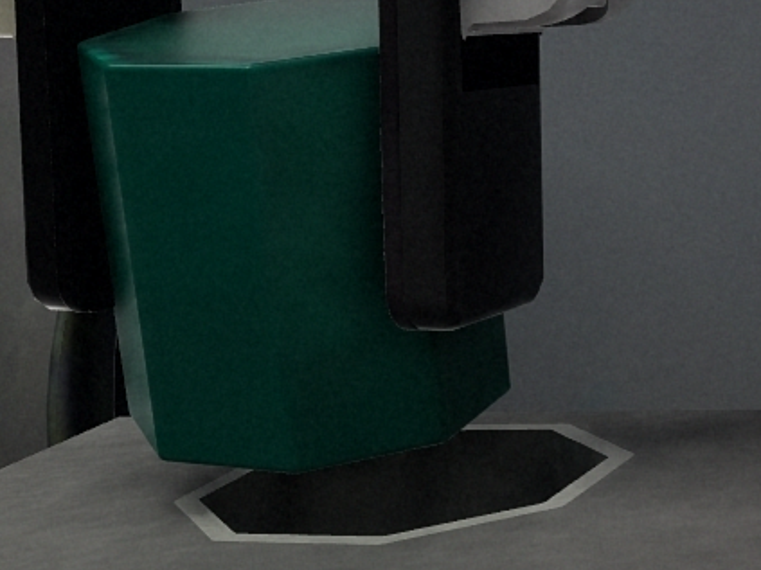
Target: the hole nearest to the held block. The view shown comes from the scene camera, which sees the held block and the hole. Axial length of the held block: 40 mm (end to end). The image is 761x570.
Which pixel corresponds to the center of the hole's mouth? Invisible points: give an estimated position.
[402, 478]
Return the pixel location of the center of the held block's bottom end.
[318, 403]
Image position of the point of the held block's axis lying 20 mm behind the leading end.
[298, 217]
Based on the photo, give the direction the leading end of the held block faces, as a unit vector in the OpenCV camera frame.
[0.10, 0.96, 0.27]
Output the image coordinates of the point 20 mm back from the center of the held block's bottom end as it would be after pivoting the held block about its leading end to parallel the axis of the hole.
[293, 213]
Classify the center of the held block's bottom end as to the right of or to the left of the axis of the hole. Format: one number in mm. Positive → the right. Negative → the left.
-7.4
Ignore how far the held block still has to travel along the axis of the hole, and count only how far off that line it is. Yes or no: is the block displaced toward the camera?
No
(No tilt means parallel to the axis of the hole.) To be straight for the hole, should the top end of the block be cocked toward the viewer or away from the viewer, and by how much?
Away from the viewer, 7°
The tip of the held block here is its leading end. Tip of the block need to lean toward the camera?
Yes
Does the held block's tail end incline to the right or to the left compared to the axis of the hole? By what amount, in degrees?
1 degree right
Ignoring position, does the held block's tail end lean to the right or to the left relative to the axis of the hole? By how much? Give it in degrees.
1 degree right
